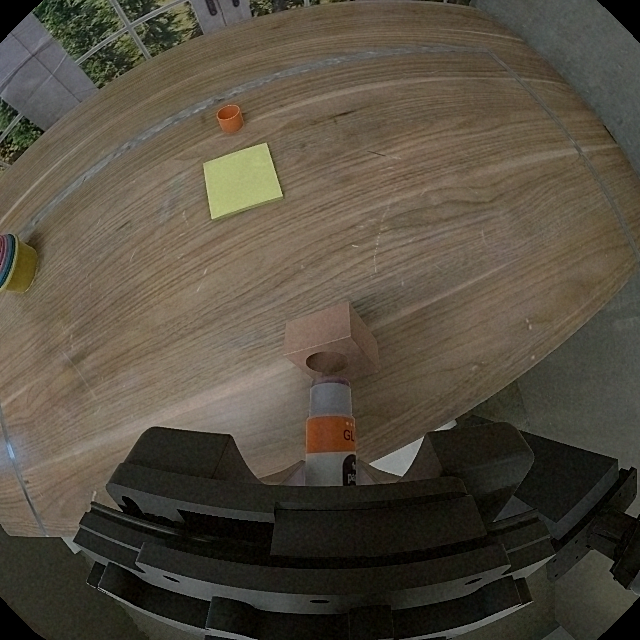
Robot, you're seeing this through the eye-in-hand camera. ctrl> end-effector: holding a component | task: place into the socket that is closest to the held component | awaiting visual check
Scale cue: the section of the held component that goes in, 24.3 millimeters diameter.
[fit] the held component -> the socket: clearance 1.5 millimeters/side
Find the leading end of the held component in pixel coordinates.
(330, 381)

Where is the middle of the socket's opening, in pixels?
(327, 362)

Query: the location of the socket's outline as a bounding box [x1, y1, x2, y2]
[305, 351, 349, 372]

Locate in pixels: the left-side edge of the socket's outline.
(305, 362)

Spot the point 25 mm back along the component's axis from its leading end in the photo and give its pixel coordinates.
(330, 421)

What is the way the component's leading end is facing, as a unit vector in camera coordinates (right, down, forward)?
[0.01, -0.83, 0.57]

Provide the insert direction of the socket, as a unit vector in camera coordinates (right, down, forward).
[0.02, -0.79, 0.61]

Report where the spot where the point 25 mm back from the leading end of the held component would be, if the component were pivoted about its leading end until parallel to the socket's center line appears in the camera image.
(330, 420)

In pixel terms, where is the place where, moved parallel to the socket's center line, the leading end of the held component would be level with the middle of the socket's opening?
(330, 362)

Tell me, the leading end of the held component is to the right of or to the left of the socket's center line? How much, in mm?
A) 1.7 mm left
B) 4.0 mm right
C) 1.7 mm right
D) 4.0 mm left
C

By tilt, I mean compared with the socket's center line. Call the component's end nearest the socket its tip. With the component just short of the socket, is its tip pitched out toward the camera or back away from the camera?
Out toward the camera

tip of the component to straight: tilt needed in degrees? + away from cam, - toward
+3.4°
